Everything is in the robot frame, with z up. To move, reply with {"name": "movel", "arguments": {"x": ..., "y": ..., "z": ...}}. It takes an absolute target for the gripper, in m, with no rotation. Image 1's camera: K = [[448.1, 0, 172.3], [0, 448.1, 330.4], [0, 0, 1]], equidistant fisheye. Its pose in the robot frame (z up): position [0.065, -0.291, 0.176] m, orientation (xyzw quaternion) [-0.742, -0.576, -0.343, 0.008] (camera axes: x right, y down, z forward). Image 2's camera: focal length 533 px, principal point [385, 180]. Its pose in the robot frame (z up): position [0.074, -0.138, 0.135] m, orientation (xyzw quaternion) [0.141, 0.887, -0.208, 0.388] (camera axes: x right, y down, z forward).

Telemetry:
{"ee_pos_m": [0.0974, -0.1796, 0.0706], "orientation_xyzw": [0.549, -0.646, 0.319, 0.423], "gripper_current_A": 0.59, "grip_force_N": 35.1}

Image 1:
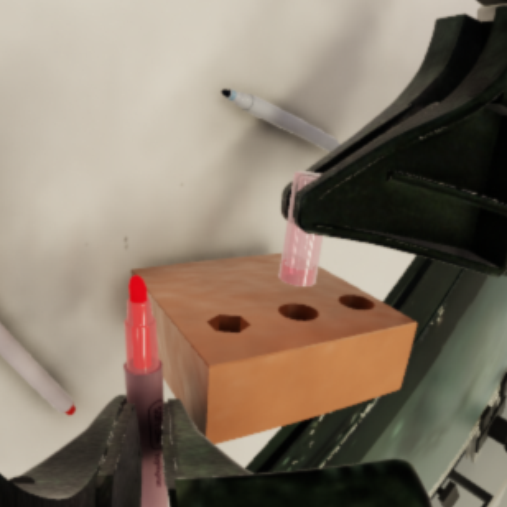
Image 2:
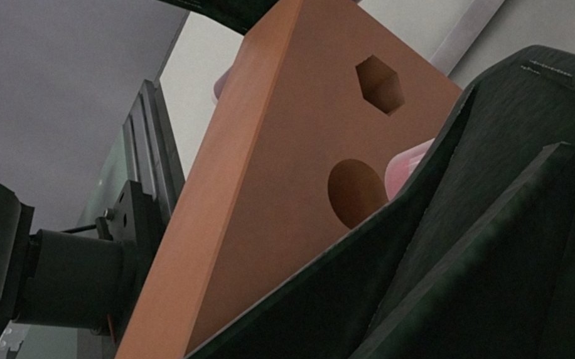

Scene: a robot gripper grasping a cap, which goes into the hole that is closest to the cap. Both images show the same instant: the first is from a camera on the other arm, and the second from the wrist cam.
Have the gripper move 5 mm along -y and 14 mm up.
{"name": "movel", "arguments": {"x": 0.0974, "y": -0.1846, "z": 0.0846}}
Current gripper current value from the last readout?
0.59 A
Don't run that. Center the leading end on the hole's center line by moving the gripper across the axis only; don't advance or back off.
{"name": "movel", "arguments": {"x": 0.0973, "y": -0.1808, "z": 0.0742}}
